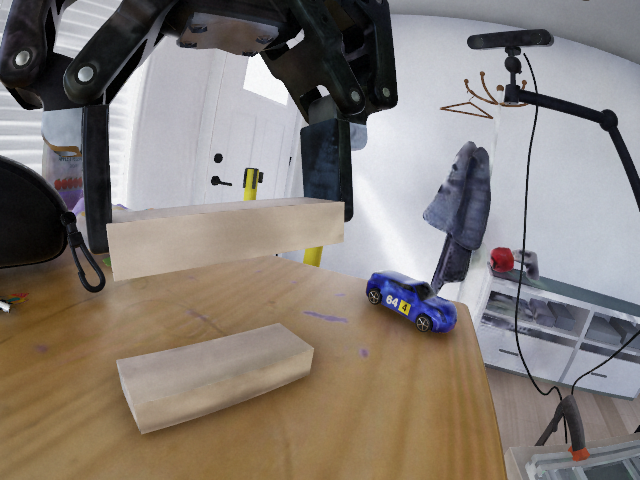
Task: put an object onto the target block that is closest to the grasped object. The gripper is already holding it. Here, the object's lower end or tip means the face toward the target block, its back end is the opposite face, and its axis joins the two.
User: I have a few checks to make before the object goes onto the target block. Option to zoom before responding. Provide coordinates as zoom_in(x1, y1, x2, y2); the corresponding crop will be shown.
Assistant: zoom_in(100, 110, 460, 470)
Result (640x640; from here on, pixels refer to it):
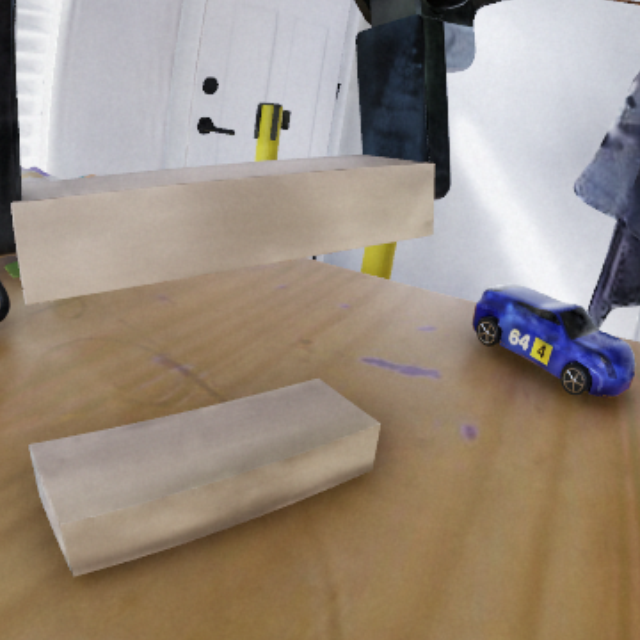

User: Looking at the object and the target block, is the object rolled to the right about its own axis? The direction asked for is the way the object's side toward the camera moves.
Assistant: No

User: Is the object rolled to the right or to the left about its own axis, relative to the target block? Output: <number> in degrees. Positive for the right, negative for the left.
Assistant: -7

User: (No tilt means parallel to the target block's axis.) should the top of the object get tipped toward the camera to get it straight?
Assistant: yes

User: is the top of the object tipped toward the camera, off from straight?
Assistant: no

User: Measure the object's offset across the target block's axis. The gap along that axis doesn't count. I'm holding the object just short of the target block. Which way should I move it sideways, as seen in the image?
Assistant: Left.

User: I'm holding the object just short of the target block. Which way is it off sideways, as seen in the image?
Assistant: Right.

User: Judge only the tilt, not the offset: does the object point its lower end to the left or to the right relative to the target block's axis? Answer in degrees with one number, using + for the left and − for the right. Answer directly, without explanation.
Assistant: -8

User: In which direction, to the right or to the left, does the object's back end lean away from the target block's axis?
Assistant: Left

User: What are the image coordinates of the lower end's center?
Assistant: (231,250)

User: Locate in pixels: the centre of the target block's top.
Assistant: (213,439)

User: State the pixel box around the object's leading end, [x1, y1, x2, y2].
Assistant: [23, 216, 434, 305]

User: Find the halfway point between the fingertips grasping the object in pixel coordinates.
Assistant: (236,263)

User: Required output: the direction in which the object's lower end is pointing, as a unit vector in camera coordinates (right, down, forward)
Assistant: [-0.01, 0.98, 0.22]

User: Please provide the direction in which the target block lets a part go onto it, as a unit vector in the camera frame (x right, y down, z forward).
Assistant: [-0.16, 0.96, 0.23]

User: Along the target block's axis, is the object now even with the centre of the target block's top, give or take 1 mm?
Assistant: No

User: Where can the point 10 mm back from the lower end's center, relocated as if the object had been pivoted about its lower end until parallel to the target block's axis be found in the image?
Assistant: (236,196)

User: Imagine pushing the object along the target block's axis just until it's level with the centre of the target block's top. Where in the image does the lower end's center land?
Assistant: (222,441)
